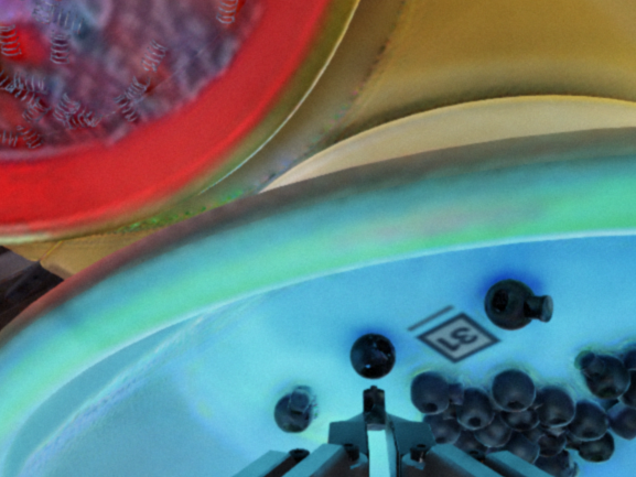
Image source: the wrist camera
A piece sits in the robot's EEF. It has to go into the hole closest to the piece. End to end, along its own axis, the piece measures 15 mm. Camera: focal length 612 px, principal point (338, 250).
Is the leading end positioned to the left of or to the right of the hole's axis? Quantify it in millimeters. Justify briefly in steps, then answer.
Leading end at (373, 386), hole at (373, 371)
Gap along the axis ≈ 7.7 mm
Pushed straight in, it lands at (373, 369)
Its miss has a component of 0.3 px to the right
Scale that way ≈ 2.61 px/mm
Offset = 0.3 / 2.61 = 0.1 mm
=> 0.1 mm right
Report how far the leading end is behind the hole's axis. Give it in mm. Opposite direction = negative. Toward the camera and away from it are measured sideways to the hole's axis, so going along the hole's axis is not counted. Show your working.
Leading end at (373, 386), hole at (373, 371)
Gap along the axis ≈ 7.7 mm
Pushed straight in, it lands at (373, 369)
Its miss has a component of 2.4 px toward the viewer
Scale that way ≈ 1.46 px/mm
Offset = 2.4 / 1.46 = 1.6 mm
=> -1.6
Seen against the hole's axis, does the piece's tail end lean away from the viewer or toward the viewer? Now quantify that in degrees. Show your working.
If it were straight, the piece would be seen about 58° from end-on
It's seen about 70° from end-on
Its tail end leans 70 - 58 = 12° away from the viewer, so its leading end points toward the viewer
=> 12° away
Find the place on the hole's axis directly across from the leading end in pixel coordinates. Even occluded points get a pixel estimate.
(373, 388)
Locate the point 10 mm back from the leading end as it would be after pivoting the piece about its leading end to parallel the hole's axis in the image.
(373, 410)
